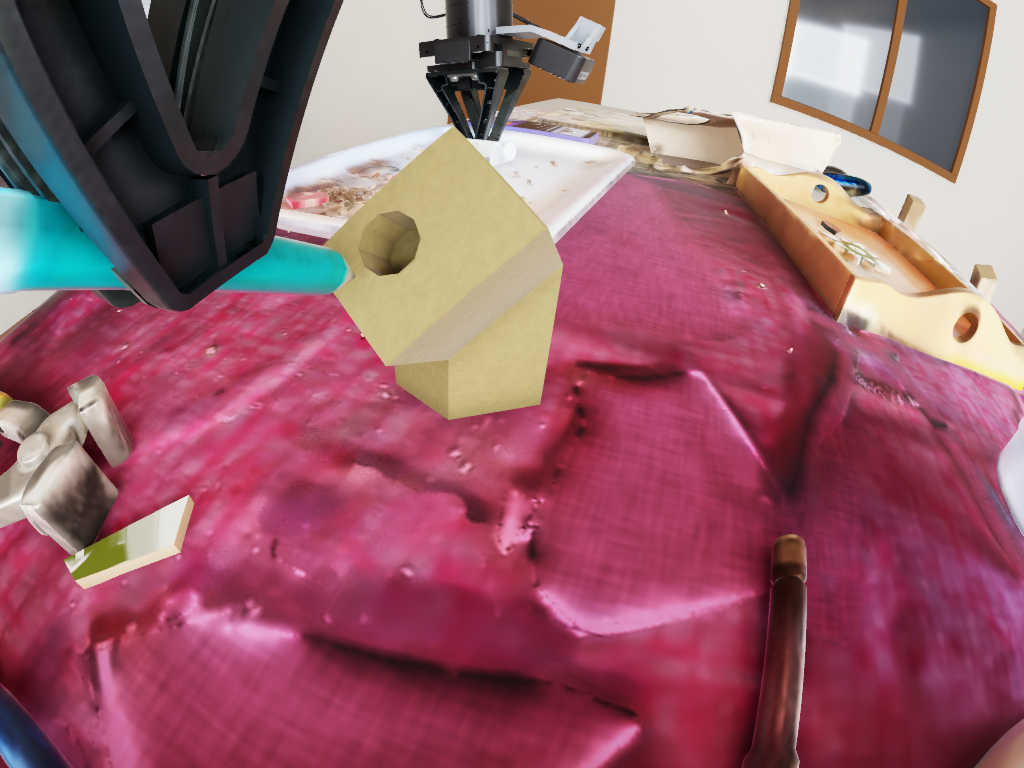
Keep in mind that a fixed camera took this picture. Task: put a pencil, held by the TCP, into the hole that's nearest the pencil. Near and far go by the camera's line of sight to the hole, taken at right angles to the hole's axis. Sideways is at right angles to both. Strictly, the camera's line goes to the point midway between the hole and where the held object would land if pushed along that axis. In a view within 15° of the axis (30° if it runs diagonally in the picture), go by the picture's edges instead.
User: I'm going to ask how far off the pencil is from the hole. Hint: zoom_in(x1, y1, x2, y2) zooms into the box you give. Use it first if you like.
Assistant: zoom_in(160, 110, 450, 400)
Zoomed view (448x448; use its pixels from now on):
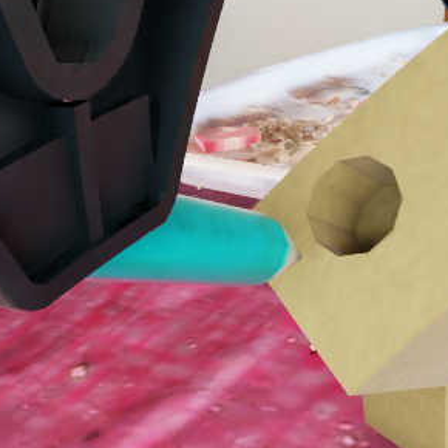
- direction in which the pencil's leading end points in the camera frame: [0.17, -0.14, 0.98]
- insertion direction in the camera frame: [0.18, -0.08, 0.98]
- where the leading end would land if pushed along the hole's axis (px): (338, 267)
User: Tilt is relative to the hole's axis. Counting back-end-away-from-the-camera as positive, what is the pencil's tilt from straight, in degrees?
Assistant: -2 degrees
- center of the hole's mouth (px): (352, 205)
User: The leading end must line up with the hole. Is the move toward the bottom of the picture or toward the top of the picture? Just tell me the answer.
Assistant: up
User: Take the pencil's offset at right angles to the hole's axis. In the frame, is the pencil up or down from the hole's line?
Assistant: It's down from the line in the frame.
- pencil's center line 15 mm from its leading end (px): (217, 245)
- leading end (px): (298, 257)
